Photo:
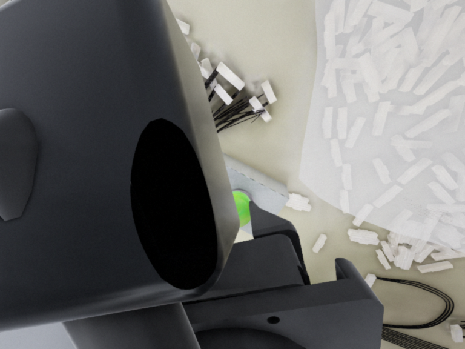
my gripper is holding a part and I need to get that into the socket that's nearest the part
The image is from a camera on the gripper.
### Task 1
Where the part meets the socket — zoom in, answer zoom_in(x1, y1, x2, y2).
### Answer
zoom_in(190, 160, 290, 260)
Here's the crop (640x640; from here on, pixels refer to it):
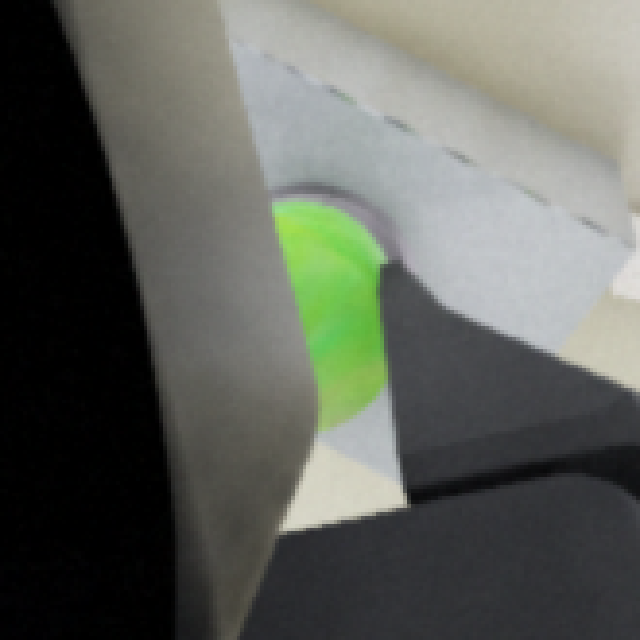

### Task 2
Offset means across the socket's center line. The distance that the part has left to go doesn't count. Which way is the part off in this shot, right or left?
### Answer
It's off to the left.

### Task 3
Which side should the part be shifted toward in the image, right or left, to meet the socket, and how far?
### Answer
Right, 2 mm

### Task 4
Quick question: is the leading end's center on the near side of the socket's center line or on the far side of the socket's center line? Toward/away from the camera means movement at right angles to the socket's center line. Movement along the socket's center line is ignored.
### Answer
Near side

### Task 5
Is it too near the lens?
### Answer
Yes

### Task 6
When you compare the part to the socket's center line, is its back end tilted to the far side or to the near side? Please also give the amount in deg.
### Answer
10 degrees to the near side

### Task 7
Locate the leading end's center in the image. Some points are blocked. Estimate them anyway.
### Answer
(298, 287)

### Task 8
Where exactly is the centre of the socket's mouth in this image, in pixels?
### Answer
(317, 272)

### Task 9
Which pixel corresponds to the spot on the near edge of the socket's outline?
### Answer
(340, 198)

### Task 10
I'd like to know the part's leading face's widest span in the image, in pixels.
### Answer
188

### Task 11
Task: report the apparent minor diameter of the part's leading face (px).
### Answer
172

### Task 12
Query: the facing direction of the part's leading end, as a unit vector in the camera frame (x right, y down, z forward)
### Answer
[0.07, -0.24, 0.97]

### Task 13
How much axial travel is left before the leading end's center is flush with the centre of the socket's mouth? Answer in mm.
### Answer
17 mm

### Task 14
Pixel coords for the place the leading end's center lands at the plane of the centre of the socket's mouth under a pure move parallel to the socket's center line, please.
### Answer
(315, 234)

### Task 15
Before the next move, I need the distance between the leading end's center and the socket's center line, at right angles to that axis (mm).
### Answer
8
